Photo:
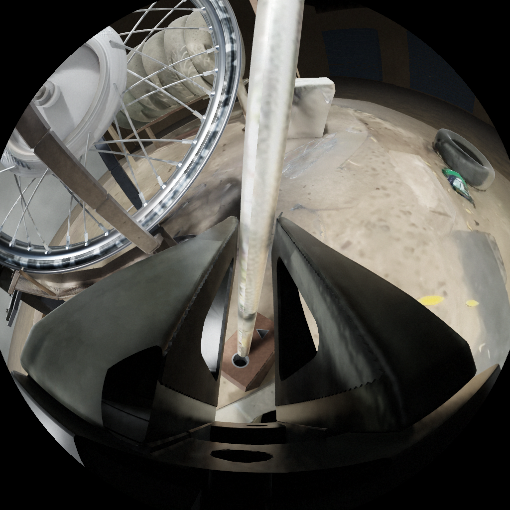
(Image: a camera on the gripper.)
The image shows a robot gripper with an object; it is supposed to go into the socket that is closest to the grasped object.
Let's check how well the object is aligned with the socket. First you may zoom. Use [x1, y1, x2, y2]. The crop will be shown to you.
[190, 300, 290, 400]
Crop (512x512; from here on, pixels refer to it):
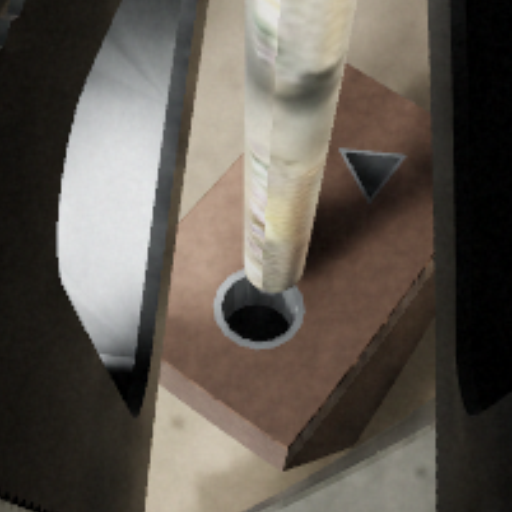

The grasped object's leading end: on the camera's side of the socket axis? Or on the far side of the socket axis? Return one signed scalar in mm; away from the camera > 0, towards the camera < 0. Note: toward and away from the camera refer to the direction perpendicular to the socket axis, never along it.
10.6

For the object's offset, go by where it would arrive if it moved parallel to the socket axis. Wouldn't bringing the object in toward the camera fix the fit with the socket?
Yes

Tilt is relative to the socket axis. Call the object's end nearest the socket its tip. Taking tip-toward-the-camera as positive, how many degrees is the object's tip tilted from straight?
-5 degrees

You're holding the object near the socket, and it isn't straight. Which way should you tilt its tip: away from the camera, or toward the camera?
toward

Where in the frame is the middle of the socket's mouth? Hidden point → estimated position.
(259, 307)

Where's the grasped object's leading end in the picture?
(273, 264)

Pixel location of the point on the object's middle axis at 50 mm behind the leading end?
(283, 190)

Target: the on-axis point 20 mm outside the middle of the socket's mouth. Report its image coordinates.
(261, 277)

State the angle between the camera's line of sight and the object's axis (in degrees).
16°

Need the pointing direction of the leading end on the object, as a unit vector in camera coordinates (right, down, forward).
[-0.09, 0.71, 0.70]

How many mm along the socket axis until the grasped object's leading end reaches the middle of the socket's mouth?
0.6 mm

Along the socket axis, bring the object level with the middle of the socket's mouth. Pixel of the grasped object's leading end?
(273, 265)
